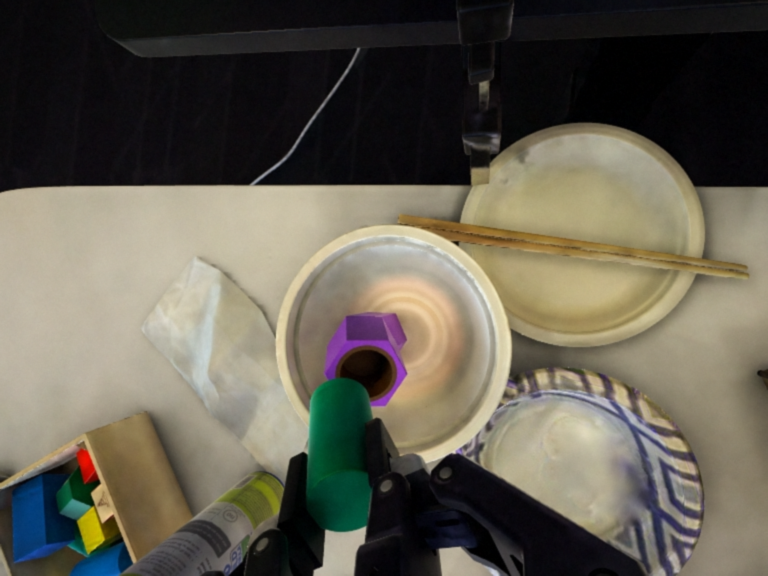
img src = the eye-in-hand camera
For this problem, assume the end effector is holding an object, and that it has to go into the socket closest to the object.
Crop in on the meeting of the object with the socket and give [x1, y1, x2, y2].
[250, 270, 470, 490]
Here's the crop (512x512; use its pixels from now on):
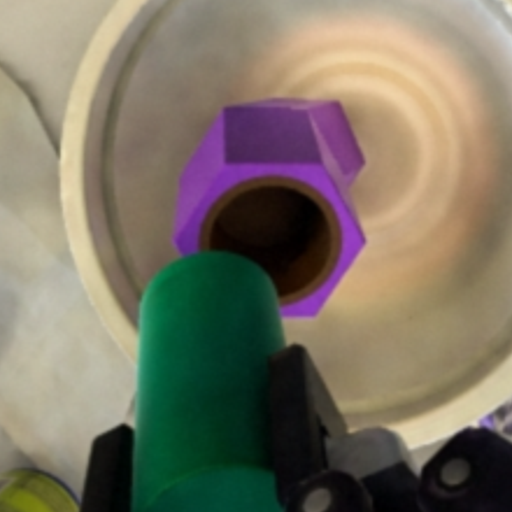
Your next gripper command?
Tilt the object's back end 3° to the left and 6° toward the viewer, pivoting on its leading end. Move the object 14.6 mm to the right. Then guide it straight in.
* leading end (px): [209, 309]
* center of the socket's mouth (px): [270, 242]
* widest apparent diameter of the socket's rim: 123 px
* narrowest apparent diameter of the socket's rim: 112 px
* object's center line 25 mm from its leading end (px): [215, 389]
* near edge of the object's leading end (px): [206, 249]
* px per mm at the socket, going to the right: 4.1
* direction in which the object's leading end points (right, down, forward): [-0.15, -0.34, 0.93]
